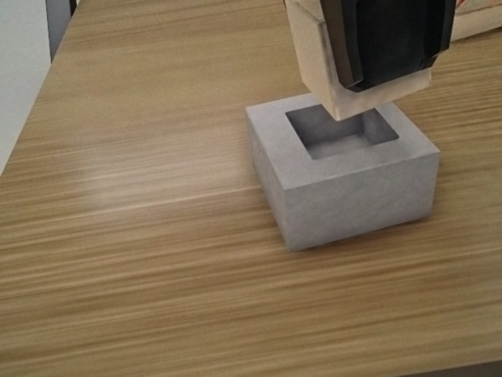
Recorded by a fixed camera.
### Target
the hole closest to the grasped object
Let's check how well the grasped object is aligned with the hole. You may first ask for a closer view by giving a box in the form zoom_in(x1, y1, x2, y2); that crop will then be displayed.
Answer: zoom_in(212, 0, 502, 290)
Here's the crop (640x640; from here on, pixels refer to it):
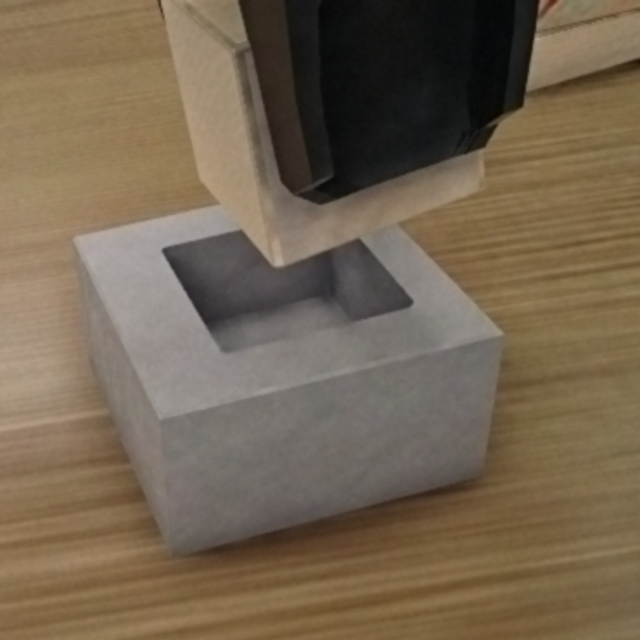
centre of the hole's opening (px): x=282, y=275
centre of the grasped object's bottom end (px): x=334, y=184
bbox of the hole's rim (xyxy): [158, 207, 421, 354]
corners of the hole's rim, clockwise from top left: x=158, y=247, x=333, y=207, x=421, y=306, x=222, y=354
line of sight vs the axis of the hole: 57°
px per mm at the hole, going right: 6.3
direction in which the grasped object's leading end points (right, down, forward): [0.26, 0.75, 0.60]

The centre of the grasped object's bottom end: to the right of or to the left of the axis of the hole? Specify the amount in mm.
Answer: right, 7 mm

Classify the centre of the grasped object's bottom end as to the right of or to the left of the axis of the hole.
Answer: right

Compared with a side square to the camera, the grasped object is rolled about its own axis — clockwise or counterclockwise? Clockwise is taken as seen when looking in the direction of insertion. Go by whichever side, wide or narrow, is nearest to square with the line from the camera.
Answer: counterclockwise

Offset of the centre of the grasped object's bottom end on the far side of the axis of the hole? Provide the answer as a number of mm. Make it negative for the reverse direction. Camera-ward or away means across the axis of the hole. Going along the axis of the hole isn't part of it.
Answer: -12
